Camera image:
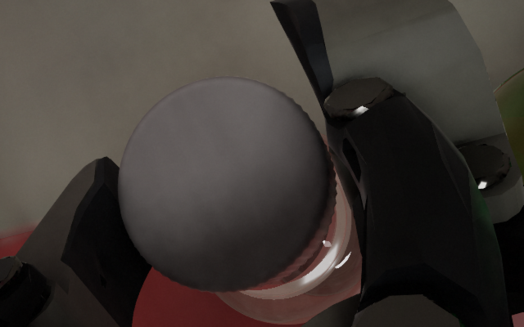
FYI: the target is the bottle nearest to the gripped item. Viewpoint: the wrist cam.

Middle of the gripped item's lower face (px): (239, 190)
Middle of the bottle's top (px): (266, 216)
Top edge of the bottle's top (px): (266, 139)
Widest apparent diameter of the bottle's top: 157 px
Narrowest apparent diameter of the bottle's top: 151 px
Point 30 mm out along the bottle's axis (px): (239, 206)
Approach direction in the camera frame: [0.20, 0.17, 0.96]
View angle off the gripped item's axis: 15°

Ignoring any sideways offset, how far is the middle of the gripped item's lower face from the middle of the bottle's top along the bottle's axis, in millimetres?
Can't tell exactly when looking along the axis: roughly 18 to 33 mm. A look from the side would settle it.
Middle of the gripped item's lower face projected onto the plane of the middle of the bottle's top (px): (263, 202)
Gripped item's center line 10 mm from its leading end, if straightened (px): (227, 183)

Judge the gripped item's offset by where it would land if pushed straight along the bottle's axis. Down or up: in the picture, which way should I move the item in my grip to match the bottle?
down

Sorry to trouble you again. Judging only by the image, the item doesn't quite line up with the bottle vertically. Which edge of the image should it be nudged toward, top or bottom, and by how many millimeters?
Bottom, 4 mm
